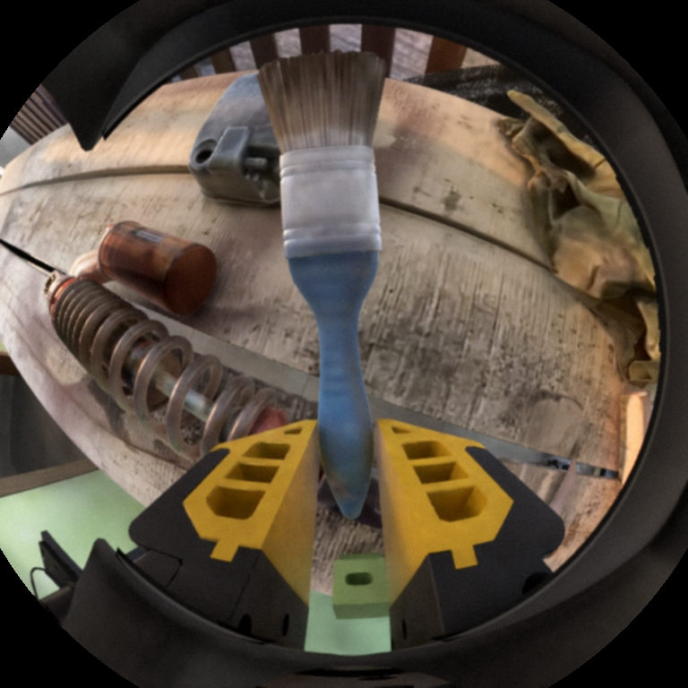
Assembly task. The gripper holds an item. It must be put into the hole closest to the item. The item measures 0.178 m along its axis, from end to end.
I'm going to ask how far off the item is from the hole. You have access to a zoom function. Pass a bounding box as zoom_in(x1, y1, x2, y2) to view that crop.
zoom_in(250, 460, 450, 660)
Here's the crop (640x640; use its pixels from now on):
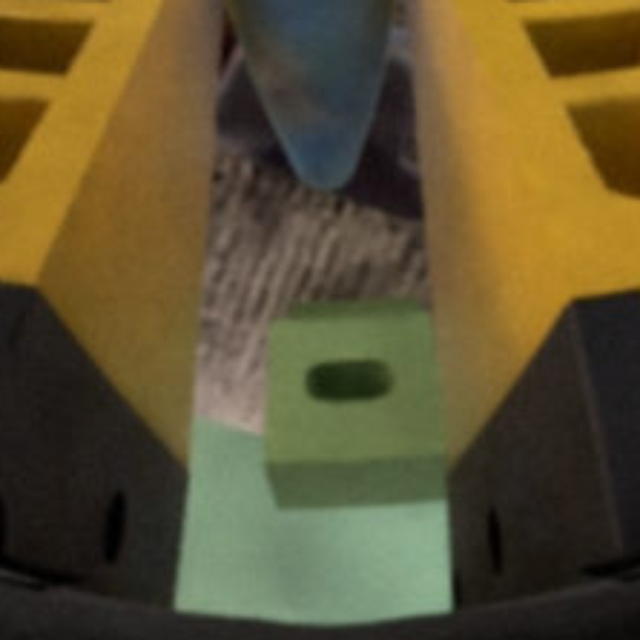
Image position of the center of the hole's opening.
(349, 380)
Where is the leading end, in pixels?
(326, 183)
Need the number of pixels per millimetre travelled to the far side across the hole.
4.9
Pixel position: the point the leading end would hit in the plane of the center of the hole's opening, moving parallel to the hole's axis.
(344, 342)
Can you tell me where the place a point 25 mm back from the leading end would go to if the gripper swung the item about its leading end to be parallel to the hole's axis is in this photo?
(312, 45)
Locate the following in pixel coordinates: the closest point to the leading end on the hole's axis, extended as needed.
(332, 225)
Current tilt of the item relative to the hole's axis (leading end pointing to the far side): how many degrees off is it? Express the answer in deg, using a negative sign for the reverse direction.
3
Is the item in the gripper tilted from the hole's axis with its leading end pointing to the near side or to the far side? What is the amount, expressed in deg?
Far side, 3°
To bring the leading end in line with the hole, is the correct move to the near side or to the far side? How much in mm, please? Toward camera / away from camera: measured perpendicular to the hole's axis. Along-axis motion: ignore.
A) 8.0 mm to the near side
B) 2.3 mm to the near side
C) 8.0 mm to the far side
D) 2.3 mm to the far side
A
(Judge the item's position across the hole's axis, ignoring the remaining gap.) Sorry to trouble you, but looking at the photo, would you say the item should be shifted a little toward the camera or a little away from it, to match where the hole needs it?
toward
